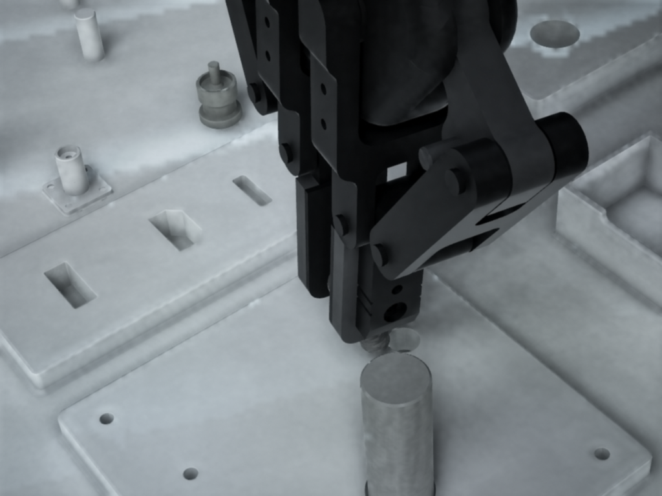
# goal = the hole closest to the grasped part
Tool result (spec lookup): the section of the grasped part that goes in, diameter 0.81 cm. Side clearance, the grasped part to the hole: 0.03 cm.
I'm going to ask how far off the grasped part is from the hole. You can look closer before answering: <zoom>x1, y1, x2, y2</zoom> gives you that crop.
<zoom>310, 280, 440, 410</zoom>
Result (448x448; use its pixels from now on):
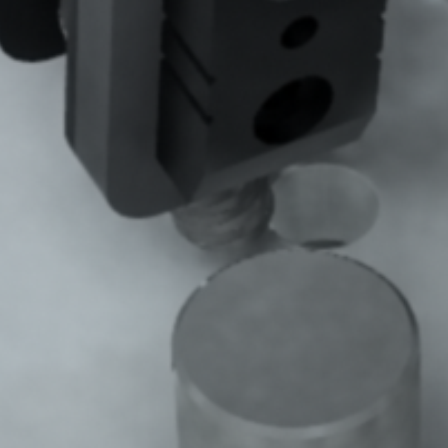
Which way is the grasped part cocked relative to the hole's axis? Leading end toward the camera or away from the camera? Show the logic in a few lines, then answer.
Leading end at [224, 209]
10 mm back along its center line: [195, 136]
If it were straight, that would be at [219, 122]
The difference has a component of 10.8 px toward the camera
At about 9.44 px/mm, that's 10.8 / 9.44 = 1.1 mm
Its rear end leans asin(1.1 / 10) = 6° that way, so its leading end points away from the camera
Final answer: away
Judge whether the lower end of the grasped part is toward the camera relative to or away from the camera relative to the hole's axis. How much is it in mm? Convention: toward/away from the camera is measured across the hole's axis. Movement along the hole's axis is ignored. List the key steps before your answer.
Leading end at [224, 209], hole at [321, 205]
Gap along the axis ≈ 2.2 mm
Pushed straight in, it lands at [225, 228]
Its miss has a component of 19.4 px toward the camera
Scale that way ≈ 9.37 px/mm
Offset = 19.4 / 9.37 = 2.1 mm
Final answer: toward, 2.1 mm
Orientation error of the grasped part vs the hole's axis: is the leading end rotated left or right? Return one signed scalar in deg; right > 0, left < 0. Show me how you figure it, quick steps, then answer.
Leading end at [224, 209]
10 mm back along its center line: [195, 136]
If it were straight, that would be at [219, 122]
The difference has a component of 23.6 px left
At about 12.97 px/mm, that's 23.6 / 12.97 = 1.8 mm
Its rear end leans asin(1.8 / 10) = 10° that way, so its leading end points right
Final answer: 10
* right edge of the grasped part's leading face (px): [275, 201]
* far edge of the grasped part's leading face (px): [221, 167]
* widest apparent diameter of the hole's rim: 112 px
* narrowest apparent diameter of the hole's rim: 83 px
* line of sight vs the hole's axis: 42 degrees
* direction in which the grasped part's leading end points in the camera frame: [0.24, 0.62, 0.75]
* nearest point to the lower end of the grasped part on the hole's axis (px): [321, 186]
